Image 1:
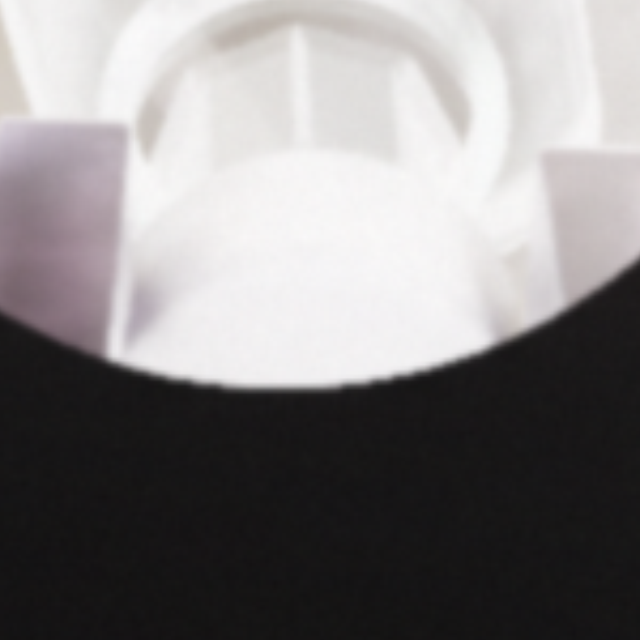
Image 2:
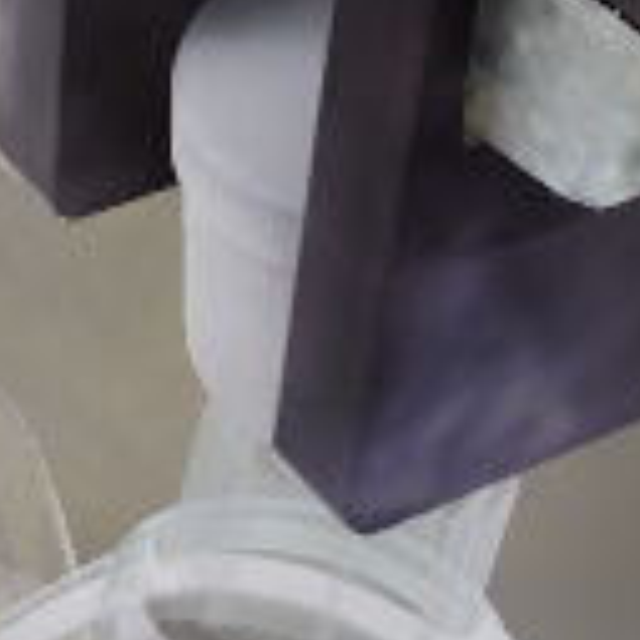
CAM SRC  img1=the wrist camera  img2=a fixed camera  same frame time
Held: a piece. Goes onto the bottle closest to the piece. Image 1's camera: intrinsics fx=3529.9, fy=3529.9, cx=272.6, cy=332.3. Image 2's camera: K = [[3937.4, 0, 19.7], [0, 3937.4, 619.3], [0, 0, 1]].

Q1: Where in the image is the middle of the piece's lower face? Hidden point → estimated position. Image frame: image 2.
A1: (396, 325)
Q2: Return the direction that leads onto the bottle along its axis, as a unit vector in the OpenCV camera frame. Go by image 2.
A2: [-0.19, 0.79, 0.58]
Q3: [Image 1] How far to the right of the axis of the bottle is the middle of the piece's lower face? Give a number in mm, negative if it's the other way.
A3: 0
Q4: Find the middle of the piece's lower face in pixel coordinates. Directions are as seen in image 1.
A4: (311, 350)
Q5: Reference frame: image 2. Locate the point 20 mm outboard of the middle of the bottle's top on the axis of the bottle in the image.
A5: (454, 134)
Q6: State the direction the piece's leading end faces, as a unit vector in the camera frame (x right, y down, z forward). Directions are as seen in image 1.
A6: [0.00, -0.35, 0.94]
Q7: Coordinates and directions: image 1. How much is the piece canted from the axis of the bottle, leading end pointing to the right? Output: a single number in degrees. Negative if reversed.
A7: 0.2
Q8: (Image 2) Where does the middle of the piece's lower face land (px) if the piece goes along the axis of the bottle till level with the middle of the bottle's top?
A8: (361, 444)
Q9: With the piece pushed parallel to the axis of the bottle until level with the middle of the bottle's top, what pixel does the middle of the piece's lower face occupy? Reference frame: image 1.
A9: (307, 260)
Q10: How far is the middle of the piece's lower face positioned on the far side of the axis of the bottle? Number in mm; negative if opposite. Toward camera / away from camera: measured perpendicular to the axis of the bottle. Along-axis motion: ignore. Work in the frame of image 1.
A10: 0
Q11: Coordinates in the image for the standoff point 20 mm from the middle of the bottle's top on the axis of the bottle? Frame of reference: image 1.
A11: (323, 503)
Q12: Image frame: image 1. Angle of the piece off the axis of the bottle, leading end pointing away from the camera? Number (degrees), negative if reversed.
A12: 18.9
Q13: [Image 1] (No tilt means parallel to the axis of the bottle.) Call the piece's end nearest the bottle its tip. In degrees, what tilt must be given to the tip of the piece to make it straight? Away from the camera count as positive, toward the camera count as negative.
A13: -18.9°
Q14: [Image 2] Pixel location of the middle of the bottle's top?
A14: (363, 440)
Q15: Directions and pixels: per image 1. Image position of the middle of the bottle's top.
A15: (311, 264)
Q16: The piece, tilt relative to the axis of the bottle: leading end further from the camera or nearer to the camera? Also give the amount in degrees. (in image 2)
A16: further, 15.1 degrees
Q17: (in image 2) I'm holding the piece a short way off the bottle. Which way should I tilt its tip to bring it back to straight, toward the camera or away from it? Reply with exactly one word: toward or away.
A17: toward
